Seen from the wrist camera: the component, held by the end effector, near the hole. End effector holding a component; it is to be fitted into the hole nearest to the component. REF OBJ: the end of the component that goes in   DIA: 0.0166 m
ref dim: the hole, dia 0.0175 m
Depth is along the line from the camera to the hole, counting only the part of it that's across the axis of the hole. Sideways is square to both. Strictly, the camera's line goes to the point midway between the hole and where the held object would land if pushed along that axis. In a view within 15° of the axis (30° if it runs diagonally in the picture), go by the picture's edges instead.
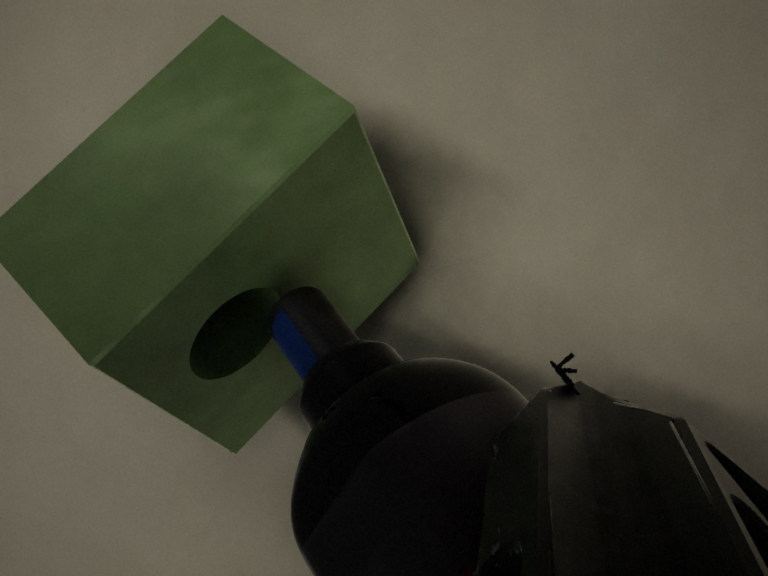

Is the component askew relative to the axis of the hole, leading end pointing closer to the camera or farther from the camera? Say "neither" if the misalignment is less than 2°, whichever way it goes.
Farther
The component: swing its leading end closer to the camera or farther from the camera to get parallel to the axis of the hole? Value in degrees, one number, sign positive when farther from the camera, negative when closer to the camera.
-7.5
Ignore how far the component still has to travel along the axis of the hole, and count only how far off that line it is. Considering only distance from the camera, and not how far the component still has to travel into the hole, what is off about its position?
It is too far from the camera
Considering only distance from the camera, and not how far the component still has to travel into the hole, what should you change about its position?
Move it closer to the camera
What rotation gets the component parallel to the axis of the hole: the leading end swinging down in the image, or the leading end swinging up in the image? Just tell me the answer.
Down
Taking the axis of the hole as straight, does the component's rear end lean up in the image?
No
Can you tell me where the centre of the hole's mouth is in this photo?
[237, 334]
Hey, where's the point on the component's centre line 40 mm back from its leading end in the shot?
[442, 509]
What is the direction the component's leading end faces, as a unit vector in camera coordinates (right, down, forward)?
[-0.54, -0.62, 0.57]
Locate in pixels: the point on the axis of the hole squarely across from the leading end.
[250, 346]
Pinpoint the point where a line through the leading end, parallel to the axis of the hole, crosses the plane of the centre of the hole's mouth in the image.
[282, 299]
